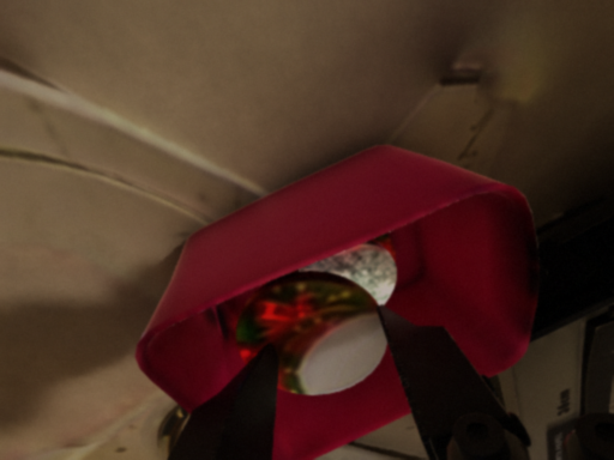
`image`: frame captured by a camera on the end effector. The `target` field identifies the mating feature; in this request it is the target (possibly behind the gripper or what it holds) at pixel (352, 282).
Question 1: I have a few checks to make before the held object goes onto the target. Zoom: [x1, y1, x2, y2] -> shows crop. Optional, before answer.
[170, 60, 550, 440]
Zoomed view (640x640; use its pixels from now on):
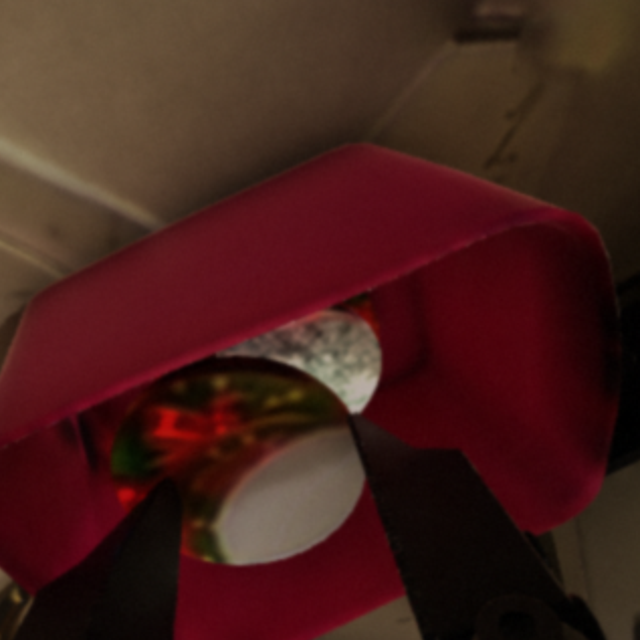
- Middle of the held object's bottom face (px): [237, 463]
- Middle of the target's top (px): [305, 374]
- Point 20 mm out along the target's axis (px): [332, 427]
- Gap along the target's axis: 28 mm
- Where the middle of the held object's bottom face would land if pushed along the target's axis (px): [215, 379]
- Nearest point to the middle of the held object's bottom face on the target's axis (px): [345, 453]
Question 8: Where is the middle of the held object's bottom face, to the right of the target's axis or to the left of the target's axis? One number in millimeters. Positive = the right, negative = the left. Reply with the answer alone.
-23
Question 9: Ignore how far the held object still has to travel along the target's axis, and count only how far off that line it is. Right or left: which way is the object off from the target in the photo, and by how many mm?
Left, 23 mm
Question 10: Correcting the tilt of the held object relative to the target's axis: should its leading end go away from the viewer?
No
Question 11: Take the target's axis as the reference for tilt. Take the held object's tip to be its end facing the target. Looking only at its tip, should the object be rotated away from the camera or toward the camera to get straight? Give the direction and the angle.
Toward the camera, 10.1°
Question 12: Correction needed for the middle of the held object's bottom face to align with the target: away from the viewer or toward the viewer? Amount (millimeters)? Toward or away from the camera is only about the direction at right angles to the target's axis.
10 mm away
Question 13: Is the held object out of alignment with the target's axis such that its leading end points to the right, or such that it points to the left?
Right
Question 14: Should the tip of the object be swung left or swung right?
It should be swung left.
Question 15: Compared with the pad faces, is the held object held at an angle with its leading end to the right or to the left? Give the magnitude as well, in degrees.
Unclear from this view: probably between 1.0 deg left and 30.0 deg right. A closer look or another angle would help.
